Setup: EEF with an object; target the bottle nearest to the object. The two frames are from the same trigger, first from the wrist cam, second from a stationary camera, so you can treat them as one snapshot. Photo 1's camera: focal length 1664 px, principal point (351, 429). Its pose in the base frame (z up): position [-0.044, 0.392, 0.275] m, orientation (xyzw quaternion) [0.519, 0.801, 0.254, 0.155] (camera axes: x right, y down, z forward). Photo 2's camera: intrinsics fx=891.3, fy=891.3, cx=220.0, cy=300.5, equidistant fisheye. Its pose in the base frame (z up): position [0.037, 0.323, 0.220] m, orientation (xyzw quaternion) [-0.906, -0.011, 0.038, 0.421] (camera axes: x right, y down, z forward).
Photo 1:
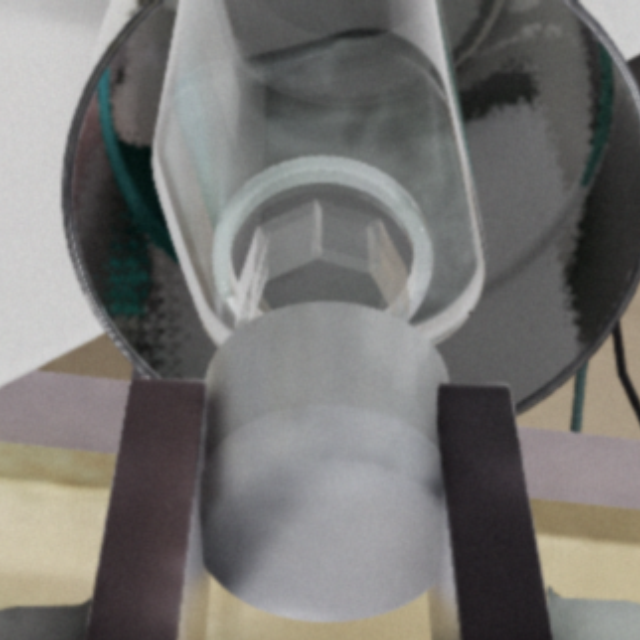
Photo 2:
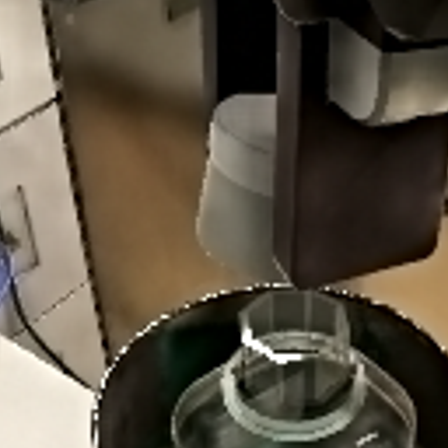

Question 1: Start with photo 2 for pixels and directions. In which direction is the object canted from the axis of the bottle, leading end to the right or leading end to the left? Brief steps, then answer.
Leading end at (274, 240)
10 mm back along its center line: (287, 180)
If it were straight, that would be at (272, 182)
The difference has a component of 14.3 px to the right
At about 7.18 px/mm, that's 14.3 / 7.18 = 2.0 mm
Its tail end leans asin(2.0 / 10) = 12° that way, so its leading end points to the left
Final answer: Left

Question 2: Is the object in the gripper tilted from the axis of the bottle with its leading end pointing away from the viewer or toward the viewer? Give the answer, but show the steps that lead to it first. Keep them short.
If it were straight, the object would be seen about 54° from end-on
It's seen about 59° from end-on
Its tail end leans 59 - 54 = 5° away from the viewer, so its leading end points toward the viewer
Final answer: Toward

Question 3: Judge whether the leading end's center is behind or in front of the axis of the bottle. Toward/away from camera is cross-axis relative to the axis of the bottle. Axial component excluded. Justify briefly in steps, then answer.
Photo 2: leading end at (274, 240), bottle at (293, 322)
Photo 1: leading end at (327, 389), bottle at (322, 324)
Let g be the gap along the axis, d the offset away from photo 2's camera, and s the offset to the right in photo 2
s ≈ -2.7 mm
In photo 2 it looks 12.0 mm out along the axis: 0.75 g + 0.66 d + 0.01 s = 12.0
In photo 1 it looks 0.4 mm across the axis (right is positive): 0.92 d - 0.4 s = 0.4
Solving: g = 16.7 mm, d = -0.7 mm
Final answer: In front
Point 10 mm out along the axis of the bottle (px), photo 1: (322, 376)
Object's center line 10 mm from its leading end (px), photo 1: (327, 468)
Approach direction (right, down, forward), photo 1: [-0.02, -0.57, 0.82]
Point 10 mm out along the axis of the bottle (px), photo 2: (293, 272)
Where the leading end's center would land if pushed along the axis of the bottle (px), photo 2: (276, 325)
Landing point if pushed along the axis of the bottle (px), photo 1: (326, 300)

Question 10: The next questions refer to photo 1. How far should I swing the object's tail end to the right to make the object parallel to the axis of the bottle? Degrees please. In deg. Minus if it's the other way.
0

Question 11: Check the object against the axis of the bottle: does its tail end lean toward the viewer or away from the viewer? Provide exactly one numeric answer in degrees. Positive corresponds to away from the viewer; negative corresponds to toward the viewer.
12

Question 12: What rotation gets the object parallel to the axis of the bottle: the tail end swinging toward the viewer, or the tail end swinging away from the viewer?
Toward
